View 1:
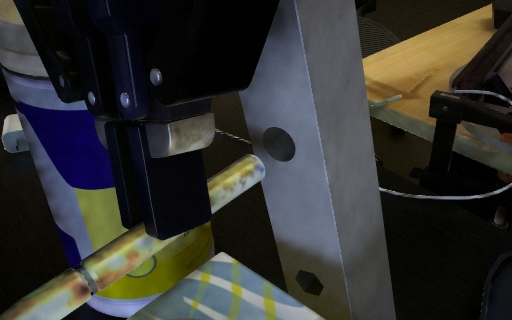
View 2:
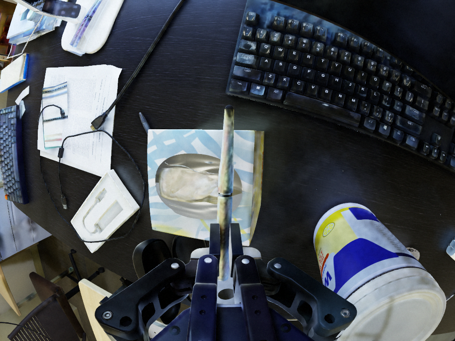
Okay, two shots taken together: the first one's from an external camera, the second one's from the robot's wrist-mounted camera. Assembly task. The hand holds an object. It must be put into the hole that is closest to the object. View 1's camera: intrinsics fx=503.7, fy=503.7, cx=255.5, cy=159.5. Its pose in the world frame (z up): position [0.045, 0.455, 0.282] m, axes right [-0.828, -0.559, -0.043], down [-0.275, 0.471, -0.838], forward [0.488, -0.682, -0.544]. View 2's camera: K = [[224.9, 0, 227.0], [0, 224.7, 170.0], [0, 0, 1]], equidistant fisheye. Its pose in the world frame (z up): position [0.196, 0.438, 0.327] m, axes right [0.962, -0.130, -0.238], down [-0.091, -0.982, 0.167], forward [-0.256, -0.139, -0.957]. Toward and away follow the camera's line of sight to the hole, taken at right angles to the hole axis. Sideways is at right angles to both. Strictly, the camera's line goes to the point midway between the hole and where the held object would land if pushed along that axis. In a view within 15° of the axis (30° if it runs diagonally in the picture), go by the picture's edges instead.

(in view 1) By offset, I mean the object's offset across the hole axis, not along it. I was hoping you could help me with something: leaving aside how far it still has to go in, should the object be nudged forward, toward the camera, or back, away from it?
back

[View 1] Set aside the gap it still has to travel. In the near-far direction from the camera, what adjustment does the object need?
Move it farther from the camera.

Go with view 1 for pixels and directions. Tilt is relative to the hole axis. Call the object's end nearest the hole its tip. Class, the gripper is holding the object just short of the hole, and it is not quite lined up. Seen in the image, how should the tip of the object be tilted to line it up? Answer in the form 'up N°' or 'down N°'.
up 6°

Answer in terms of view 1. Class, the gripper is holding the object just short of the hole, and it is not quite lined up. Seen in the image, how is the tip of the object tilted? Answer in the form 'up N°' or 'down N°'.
down 6°

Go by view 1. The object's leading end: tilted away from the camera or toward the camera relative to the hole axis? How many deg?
toward, 8°

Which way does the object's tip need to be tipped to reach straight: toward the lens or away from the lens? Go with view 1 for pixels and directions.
Away from the lens, by 8°.

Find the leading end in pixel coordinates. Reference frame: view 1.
(256,165)

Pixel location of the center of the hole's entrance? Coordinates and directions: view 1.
(278,144)

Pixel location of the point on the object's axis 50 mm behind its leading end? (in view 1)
(151,235)

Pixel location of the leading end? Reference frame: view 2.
(222,278)

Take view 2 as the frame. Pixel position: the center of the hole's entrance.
(226,294)

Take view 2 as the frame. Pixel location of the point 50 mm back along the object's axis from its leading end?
(224,225)

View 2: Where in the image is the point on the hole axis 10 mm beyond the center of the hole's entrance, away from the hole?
(225,285)

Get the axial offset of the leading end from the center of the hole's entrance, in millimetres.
18.6 mm

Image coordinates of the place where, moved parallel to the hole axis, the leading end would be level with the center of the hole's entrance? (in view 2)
(224,294)

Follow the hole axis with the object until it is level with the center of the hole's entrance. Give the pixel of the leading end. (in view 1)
(281,143)
